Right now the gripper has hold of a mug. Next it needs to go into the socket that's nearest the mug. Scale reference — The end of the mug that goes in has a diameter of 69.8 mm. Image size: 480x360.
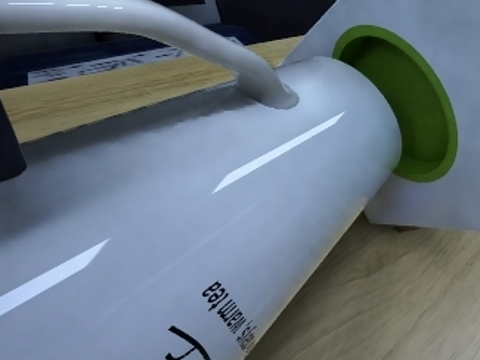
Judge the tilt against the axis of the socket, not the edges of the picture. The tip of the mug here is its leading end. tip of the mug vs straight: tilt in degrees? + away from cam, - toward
+8°
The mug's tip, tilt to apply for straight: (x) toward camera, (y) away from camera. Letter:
x
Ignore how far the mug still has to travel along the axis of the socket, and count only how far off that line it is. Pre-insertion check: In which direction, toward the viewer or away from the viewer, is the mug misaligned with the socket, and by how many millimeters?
Away from the viewer, 23 mm
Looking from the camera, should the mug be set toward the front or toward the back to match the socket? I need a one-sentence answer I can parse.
It should be set toward the front.
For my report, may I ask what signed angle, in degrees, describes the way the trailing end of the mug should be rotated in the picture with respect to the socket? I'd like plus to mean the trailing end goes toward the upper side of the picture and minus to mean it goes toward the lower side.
+5°
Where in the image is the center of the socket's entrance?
[387, 110]
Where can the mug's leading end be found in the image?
[345, 120]
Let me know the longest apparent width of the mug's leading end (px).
140 px
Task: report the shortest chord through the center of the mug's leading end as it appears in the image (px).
84 px
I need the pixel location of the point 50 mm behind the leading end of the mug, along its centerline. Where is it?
[241, 191]
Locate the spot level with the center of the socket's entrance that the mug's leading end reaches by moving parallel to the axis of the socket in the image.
[359, 113]
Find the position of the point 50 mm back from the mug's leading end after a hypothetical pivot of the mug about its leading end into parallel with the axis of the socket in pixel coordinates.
[228, 184]
